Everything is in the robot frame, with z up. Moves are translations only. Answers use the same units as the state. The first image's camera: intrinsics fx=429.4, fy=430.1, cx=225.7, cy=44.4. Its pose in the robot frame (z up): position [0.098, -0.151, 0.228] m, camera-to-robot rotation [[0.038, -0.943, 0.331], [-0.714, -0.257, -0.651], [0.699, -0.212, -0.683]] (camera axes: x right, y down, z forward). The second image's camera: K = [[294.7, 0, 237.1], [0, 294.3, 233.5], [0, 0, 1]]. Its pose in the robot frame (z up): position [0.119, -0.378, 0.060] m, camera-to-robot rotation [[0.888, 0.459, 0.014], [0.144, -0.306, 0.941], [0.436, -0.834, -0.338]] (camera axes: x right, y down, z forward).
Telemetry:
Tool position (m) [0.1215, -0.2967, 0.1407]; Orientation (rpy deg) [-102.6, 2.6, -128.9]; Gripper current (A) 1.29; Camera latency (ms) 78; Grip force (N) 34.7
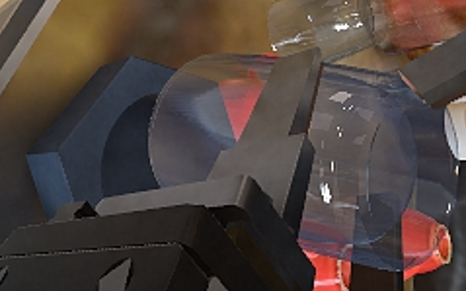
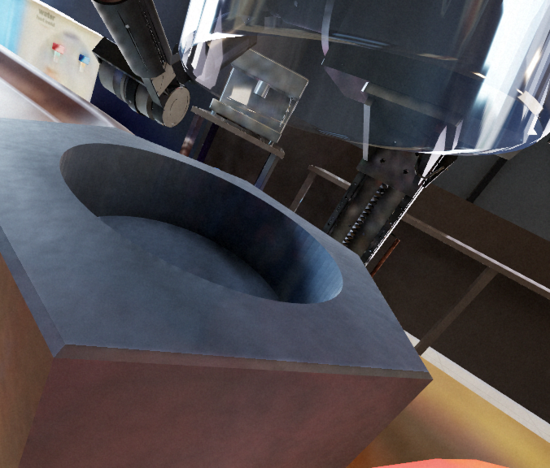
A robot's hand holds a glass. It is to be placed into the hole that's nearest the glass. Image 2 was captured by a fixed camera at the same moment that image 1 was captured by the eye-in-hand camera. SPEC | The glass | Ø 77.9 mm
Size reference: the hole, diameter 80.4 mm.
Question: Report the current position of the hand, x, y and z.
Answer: [0.1215, -0.2967, 0.1407]
